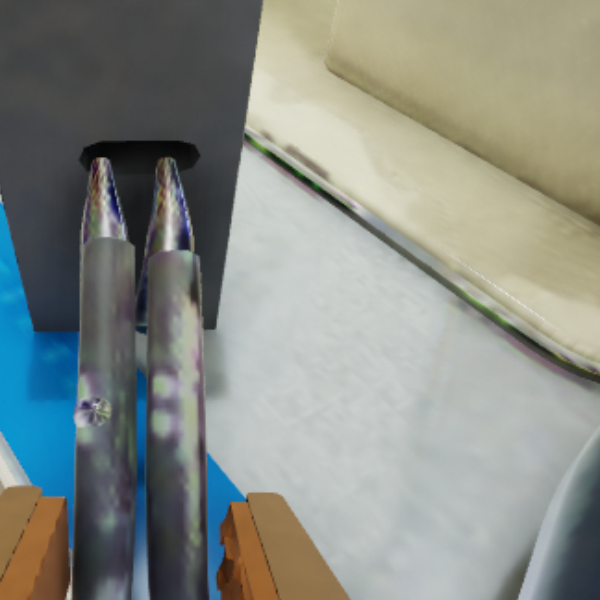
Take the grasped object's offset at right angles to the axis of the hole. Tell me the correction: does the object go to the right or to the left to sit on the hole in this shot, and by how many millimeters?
To the right, 0.8 millimeters
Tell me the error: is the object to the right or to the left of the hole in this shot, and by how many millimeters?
To the left, 0.8 millimeters
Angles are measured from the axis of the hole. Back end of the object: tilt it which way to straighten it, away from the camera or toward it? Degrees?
Toward the camera, 18°
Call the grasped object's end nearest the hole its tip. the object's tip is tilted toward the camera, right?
yes
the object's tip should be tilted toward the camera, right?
no
